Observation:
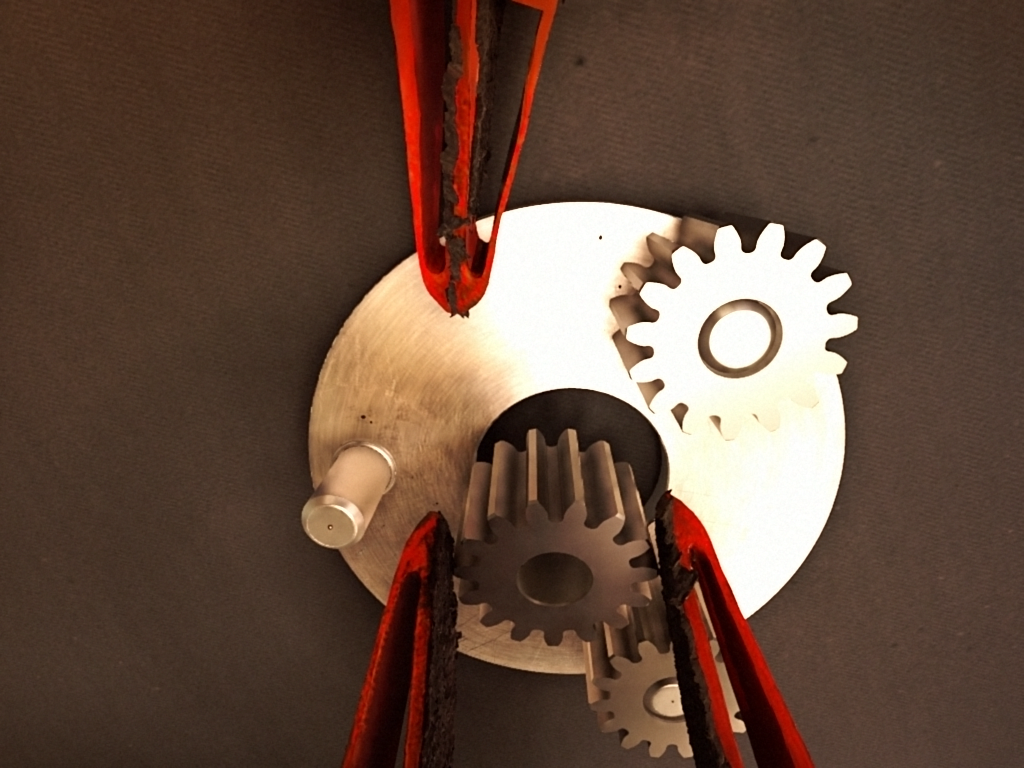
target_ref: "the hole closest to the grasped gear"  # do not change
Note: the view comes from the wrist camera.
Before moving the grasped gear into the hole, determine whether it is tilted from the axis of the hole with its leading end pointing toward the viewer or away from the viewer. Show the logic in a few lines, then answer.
If it were straight, the grasped gear would be seen about 33° from end-on
It's seen about 40° from end-on
Its back end leans 40 - 33 = 7° away from the viewer, so its leading end points toward the viewer
Answer: Toward

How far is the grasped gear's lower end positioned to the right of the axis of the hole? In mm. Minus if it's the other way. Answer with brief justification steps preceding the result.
Leading end at (550, 499), hole at (569, 478)
Gap along the axis ≈ 8.9 mm
Pushed straight in, it lands at (549, 480)
Its miss has a component of 20.1 px to the left
Scale that way ≈ 3.84 px/mm
Offset = 20.1 / 3.84 = 5.2 mm
Answer: -5.2
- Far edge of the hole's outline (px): (575, 558)
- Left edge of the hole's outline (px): (473, 485)
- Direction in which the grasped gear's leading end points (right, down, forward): [0.03, -0.48, 0.88]
